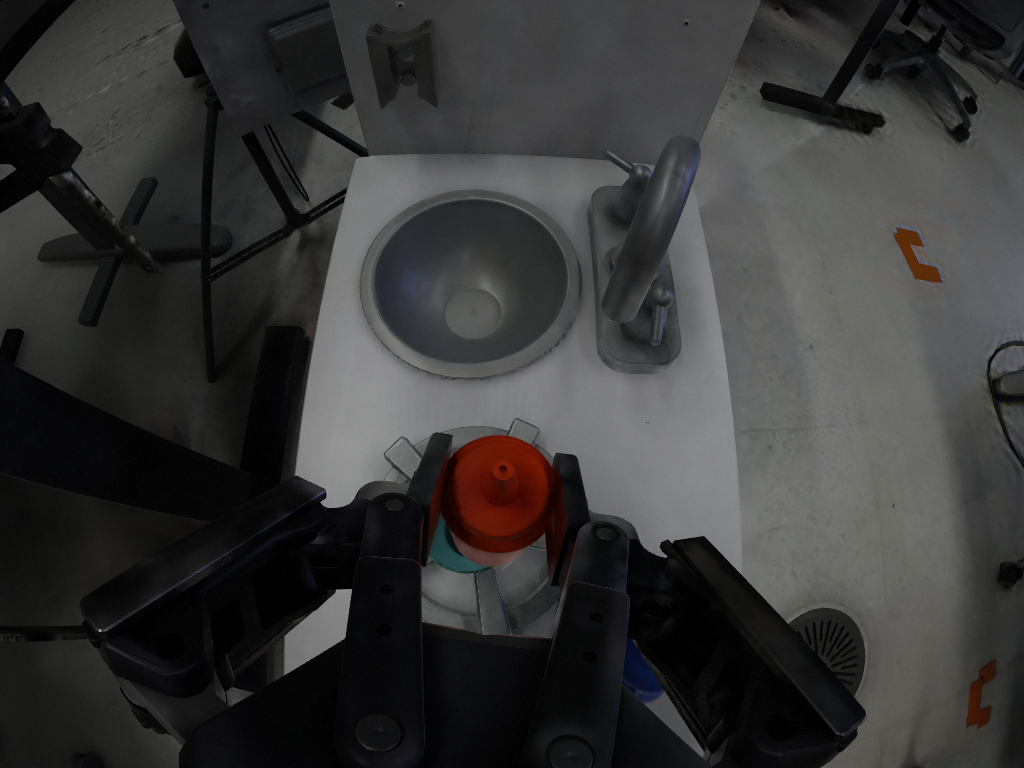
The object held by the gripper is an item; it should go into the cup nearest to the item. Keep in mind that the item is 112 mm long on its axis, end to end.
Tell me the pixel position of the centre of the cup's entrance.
(467, 522)
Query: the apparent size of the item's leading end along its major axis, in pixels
78 px
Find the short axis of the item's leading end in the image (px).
75 px
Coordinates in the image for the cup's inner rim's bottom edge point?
(466, 571)
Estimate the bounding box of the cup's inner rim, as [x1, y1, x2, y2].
[418, 474, 517, 571]
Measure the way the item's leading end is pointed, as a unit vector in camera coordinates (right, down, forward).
[-0.07, 0.40, 0.92]
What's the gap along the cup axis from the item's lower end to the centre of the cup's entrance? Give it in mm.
Unclear when looking along the axis: roughly 0 to 14 mm. A side view would help.
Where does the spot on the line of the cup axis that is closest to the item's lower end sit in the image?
(466, 521)
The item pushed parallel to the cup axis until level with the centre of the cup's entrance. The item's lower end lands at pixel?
(490, 529)
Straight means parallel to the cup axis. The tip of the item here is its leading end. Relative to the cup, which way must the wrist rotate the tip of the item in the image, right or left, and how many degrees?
Right, 2 degrees
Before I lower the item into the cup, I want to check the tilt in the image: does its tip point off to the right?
No
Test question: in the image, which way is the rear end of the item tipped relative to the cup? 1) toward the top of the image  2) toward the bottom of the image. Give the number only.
1
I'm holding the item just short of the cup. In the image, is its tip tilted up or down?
Down
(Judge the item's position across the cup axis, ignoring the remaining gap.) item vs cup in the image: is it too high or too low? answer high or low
low
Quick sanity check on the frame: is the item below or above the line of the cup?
Below
